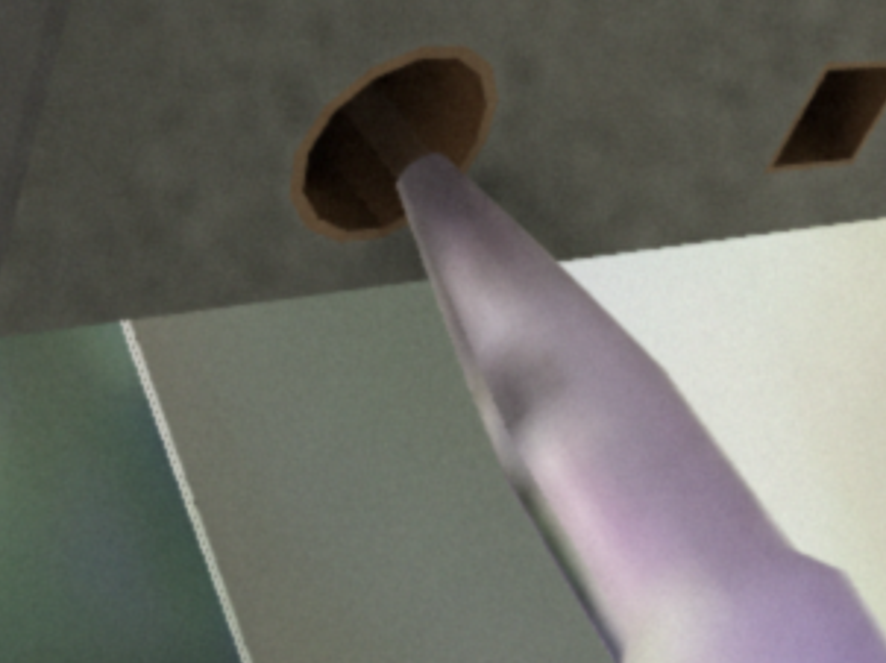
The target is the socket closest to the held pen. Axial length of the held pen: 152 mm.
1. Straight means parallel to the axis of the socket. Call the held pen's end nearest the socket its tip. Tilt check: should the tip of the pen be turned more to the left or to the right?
left

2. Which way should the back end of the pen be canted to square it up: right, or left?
It should be canted right.

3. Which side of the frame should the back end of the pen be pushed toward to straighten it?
Right

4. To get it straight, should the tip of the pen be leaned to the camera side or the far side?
Lean it 5° to the far side.
